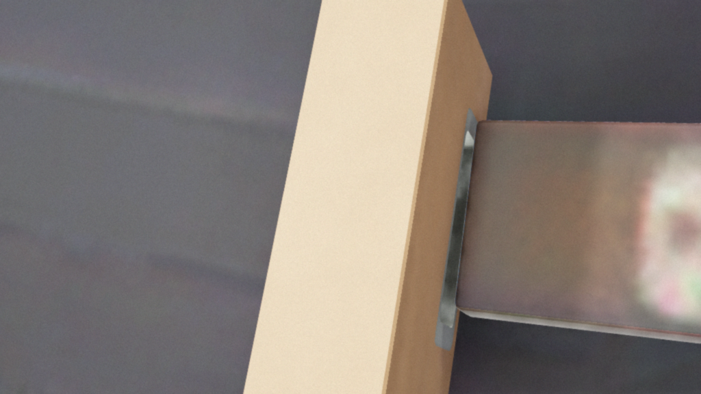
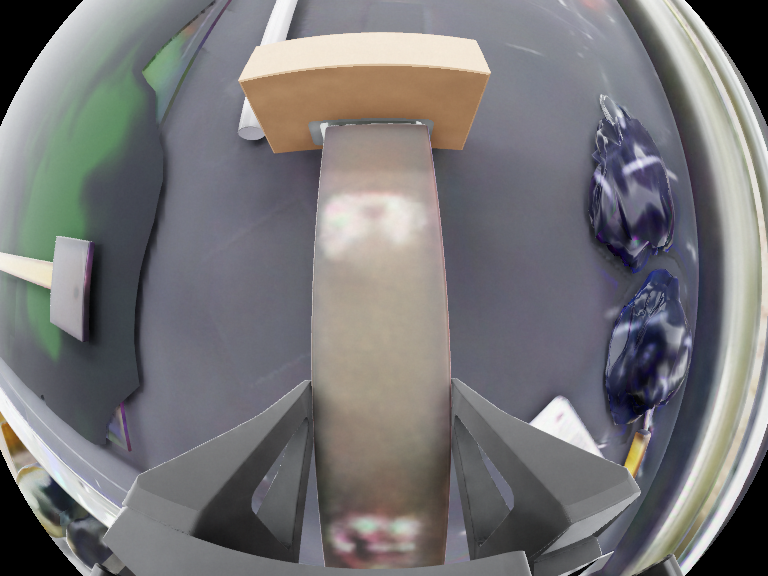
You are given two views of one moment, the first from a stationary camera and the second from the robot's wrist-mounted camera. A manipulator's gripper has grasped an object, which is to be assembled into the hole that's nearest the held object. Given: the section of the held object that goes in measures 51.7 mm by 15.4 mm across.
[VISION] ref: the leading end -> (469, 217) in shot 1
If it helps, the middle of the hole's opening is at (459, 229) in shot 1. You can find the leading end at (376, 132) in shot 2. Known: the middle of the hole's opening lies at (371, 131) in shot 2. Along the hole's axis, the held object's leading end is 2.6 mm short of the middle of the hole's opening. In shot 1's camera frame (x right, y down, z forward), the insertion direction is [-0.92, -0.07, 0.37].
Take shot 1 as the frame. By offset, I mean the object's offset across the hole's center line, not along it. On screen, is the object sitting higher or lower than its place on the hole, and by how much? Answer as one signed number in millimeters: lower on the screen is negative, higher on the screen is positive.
+3 mm
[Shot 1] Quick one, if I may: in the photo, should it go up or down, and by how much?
Down, 3 mm
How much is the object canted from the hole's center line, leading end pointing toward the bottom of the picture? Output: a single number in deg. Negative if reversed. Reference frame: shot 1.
1
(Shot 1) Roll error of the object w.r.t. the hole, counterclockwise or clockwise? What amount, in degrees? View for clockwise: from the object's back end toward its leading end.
0 degrees
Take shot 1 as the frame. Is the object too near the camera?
Yes
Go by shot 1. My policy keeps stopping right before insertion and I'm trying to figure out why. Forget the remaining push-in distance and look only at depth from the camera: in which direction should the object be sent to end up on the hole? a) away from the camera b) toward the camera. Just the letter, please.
a
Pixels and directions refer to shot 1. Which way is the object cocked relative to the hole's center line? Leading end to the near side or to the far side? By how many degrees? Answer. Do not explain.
Far side, 1 degree
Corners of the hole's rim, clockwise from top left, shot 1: (466, 128), (478, 148), (452, 328), (439, 321)
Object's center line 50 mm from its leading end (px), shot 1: (671, 231)
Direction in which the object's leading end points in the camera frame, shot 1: [-0.92, -0.06, 0.39]
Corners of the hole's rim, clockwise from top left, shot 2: (319, 123), (422, 121), (419, 141), (324, 142)
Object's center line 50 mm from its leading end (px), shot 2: (377, 214)
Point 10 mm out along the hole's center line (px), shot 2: (370, 144)
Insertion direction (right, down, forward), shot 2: [-0.01, -0.98, 0.21]
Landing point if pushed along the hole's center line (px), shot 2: (376, 128)
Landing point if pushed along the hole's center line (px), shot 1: (459, 216)
